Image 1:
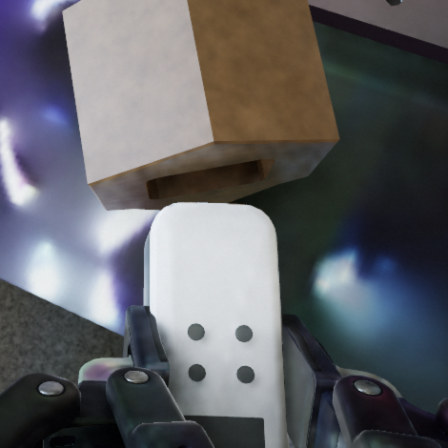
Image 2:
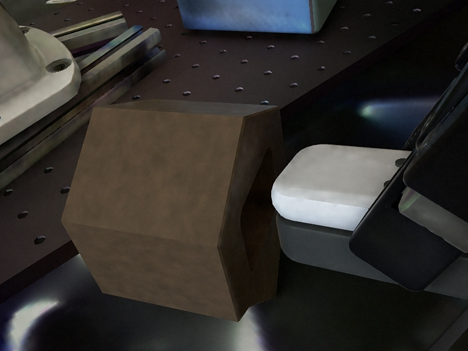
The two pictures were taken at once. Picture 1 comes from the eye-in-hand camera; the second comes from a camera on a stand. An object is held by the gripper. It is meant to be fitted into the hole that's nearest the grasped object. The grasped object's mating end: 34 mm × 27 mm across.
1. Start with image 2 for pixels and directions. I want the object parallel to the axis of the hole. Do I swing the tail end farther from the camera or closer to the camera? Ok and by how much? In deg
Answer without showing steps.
11 degrees farther
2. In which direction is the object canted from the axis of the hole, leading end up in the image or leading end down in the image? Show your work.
Leading end at [288, 197]
20 mm back along its center line: [346, 206]
If it were straight, that would be at [349, 205]
The difference has a component of 1.7 px down in the image
At about 3.17 px/mm, that's 1.7 / 3.17 = 0.5 mm
Its tail end leans asin(0.5 / 20) = 1° that way, so its leading end points up in the image
=> up
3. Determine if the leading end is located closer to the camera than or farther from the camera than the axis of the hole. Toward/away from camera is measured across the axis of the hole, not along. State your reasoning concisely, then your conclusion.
Image 2: leading end at [288, 197], hole at [261, 207]
Image 1: leading end at [205, 213], hole at [207, 180]
Let g be the gap along the axis, d the offset away from image 2's camera, and s the offset downward in image 2
s ≈ -4.7 mm
In image 2 it looks 8.7 mm out along the axis: 0.96 g + 0.27 d = 8.7
In image 1 it looks -2.2 mm across the axis (right is positive): 0.62 d - 0.79 s = -2.2
Solving: g = 11.7 mm, d = -9.5 mm
=> closer
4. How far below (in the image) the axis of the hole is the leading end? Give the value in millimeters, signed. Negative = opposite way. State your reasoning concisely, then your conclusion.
Leading end at [288, 197], hole at [261, 207]
Gap along the axis ≈ 11.8 mm
Pushed straight in, it lands at [255, 193]
Its miss has a component of 13.3 px up in the image
Scale that way ≈ 2.86 px/mm
Offset = 13.3 / 2.86 = 4.7 mm
=> -4.7
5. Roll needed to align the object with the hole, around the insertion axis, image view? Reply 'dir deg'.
ccw 9
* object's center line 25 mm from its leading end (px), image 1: [208, 299]
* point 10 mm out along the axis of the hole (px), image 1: [213, 212]
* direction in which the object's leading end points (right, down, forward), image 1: [0.03, -0.96, 0.29]
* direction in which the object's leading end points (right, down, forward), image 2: [-0.85, -0.11, 0.51]
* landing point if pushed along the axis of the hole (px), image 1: [198, 174]
